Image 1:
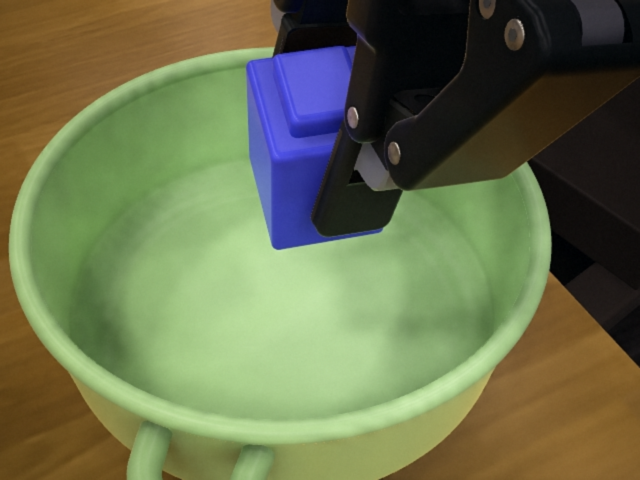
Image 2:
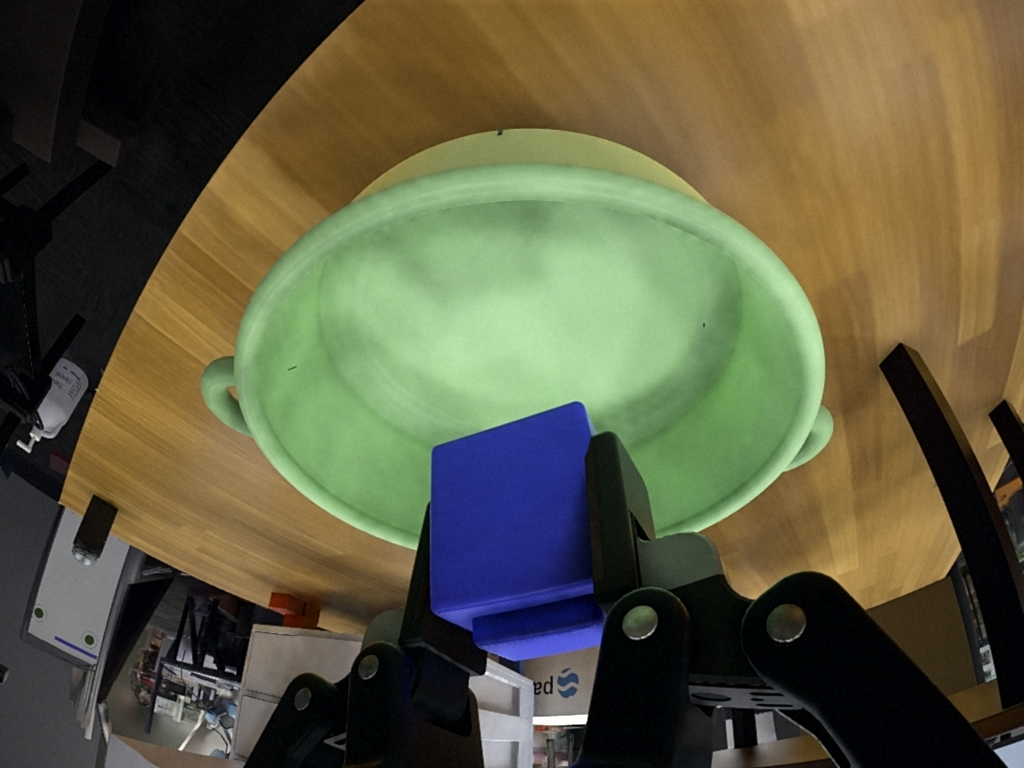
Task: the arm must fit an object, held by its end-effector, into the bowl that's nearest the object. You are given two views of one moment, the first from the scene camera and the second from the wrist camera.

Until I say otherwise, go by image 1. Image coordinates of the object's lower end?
[314, 194]
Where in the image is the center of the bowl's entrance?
[282, 202]
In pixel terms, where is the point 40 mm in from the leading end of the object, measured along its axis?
[319, 96]
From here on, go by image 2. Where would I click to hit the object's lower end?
[527, 458]
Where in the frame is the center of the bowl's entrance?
[528, 463]
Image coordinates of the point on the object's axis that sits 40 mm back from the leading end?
[547, 620]
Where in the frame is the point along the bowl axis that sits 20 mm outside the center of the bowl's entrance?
[527, 533]
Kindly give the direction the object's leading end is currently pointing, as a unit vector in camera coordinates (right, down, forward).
[-0.09, -0.72, 0.68]
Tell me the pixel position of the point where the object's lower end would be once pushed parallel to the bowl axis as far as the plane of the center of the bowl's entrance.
[527, 442]
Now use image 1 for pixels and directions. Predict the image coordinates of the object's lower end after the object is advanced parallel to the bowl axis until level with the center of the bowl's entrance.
[314, 205]
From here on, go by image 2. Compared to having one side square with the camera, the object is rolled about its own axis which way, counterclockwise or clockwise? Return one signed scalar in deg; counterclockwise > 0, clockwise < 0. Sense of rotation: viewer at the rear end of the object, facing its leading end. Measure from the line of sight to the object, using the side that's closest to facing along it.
16
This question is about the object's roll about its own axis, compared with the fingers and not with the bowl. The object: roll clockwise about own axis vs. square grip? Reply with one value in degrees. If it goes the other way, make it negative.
9
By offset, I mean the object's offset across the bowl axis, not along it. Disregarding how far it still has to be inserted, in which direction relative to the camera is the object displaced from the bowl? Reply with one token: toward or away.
toward
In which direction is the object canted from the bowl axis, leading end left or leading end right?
Left
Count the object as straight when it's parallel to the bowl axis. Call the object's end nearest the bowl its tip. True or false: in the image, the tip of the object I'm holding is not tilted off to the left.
False
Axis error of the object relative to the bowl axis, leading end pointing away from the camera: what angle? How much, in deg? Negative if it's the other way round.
1
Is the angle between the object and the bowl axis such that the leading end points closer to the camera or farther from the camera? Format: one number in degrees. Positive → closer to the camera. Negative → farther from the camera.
-1
